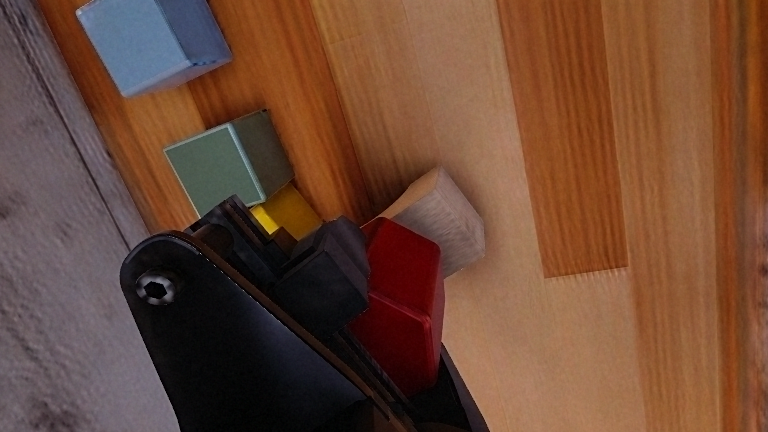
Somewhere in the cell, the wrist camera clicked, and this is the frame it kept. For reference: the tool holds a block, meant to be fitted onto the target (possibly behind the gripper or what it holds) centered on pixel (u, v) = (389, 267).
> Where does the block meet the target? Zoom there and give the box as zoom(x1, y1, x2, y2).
zoom(280, 122, 590, 432)
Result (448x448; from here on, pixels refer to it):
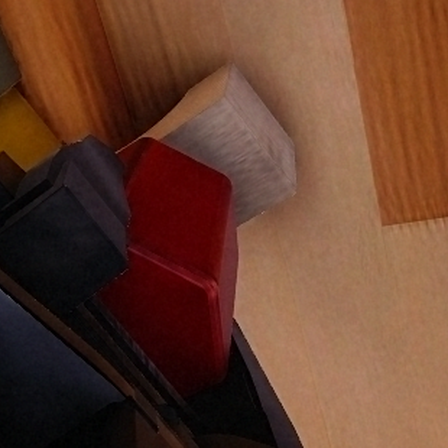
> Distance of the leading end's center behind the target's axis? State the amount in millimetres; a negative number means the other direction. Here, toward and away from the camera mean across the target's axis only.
-1.9
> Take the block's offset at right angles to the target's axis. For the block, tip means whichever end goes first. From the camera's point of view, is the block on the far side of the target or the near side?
The near side
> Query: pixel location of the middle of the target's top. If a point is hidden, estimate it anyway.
(157, 209)
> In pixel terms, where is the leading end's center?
(154, 219)
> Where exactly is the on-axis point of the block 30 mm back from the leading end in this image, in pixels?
(127, 297)
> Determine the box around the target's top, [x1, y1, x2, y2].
[30, 95, 298, 304]
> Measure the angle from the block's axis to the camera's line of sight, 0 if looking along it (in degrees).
31°
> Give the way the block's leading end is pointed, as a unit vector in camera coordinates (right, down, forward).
[0.18, -0.37, 0.91]
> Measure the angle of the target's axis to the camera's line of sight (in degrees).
31°
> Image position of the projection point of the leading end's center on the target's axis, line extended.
(152, 225)
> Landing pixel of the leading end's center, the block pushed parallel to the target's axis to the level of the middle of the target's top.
(159, 203)
